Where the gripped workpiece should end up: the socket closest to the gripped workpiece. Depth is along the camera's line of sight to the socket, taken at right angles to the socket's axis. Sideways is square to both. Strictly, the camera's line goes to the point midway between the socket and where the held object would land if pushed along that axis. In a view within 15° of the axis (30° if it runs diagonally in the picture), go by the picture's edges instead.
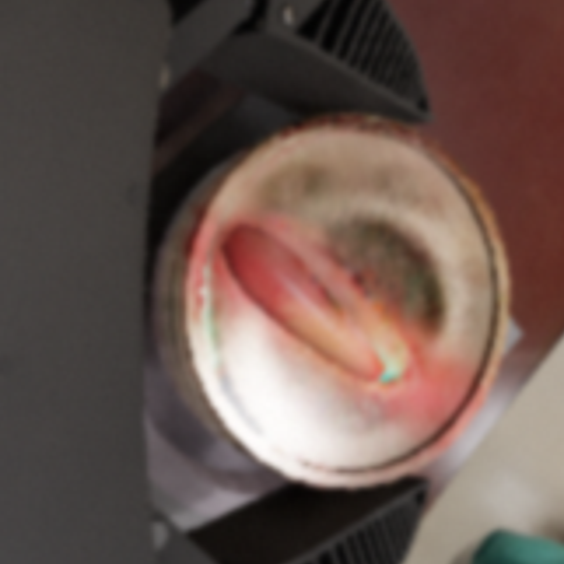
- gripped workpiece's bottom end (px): (303,300)
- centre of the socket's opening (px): (284,351)
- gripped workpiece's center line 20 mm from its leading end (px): (338,300)
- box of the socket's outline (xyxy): [136, 196, 413, 496]
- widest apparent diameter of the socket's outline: 306 px
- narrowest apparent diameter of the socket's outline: 269 px
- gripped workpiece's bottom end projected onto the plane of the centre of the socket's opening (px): (290,293)
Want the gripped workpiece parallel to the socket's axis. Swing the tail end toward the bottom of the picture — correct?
yes
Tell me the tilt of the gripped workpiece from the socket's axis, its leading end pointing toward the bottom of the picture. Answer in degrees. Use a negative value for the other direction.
10
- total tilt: 11°
